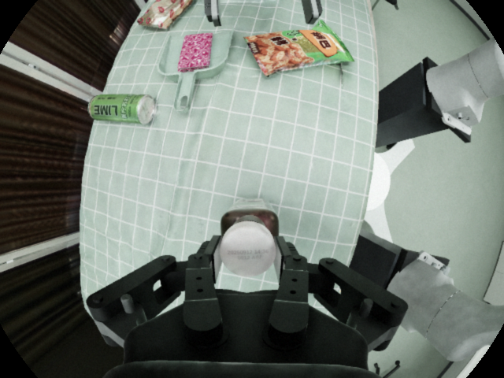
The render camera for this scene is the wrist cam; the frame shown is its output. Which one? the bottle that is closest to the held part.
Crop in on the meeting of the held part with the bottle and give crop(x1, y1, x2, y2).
crop(200, 190, 300, 290)
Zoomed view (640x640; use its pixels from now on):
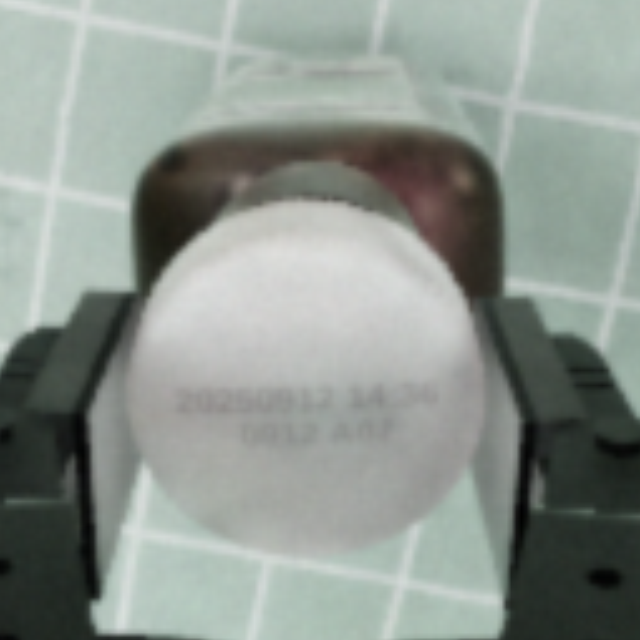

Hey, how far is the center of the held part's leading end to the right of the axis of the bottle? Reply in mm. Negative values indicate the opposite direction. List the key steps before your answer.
Leading end at (307, 358), bottle at (309, 315)
Gap along the axis ≈ 17.4 mm
Pushed straight on, it lands at (312, 318)
Its miss has a component of 2.9 px right
Scale that way ≈ 7.33 px/mm
Offset = 2.9 / 7.33 = 0.4 mm
Final answer: 0.4
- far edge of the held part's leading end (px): (288, 502)
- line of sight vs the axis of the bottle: 17°
